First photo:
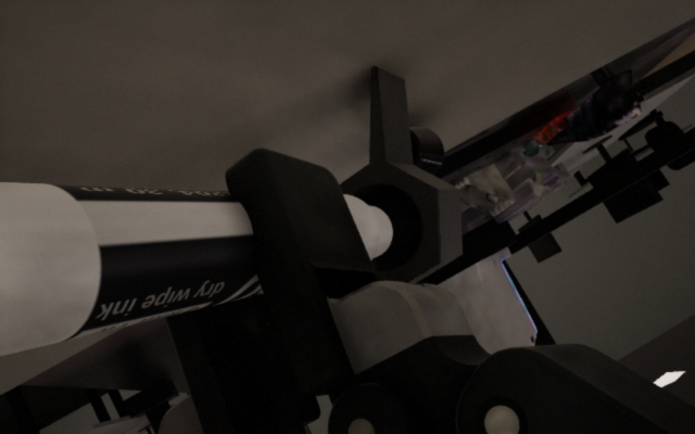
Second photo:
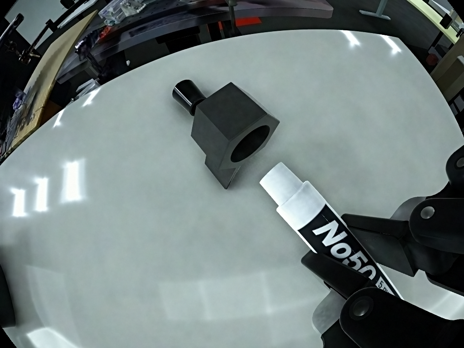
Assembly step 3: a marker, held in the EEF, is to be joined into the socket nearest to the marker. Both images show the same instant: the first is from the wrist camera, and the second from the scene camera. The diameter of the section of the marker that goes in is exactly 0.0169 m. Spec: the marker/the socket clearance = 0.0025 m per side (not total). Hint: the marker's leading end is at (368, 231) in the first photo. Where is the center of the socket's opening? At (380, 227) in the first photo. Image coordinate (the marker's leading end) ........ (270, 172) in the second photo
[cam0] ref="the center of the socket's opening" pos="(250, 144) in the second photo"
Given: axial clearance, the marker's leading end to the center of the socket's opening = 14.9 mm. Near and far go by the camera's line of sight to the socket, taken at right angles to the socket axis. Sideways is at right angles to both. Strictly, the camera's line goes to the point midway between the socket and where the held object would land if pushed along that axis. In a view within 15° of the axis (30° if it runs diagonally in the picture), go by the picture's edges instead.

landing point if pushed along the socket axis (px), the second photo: (246, 146)
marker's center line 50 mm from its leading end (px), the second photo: (349, 260)
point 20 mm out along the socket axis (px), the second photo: (282, 179)
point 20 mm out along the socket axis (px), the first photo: (348, 232)
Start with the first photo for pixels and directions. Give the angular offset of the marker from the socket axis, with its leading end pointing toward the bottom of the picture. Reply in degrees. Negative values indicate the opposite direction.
1
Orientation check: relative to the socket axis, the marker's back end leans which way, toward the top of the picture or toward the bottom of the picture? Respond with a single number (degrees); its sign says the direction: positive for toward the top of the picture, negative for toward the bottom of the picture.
1
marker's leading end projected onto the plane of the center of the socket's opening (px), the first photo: (390, 228)
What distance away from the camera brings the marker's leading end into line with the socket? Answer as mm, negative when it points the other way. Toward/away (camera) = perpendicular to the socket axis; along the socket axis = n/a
3
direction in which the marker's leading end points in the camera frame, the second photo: [-0.65, -0.72, 0.24]
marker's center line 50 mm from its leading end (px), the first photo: (238, 244)
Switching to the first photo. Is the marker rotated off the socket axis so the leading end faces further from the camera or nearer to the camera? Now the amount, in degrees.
nearer, 3°
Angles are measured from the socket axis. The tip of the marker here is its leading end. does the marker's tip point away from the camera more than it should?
no
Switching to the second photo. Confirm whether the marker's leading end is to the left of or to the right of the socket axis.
left
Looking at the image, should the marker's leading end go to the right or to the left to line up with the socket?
right
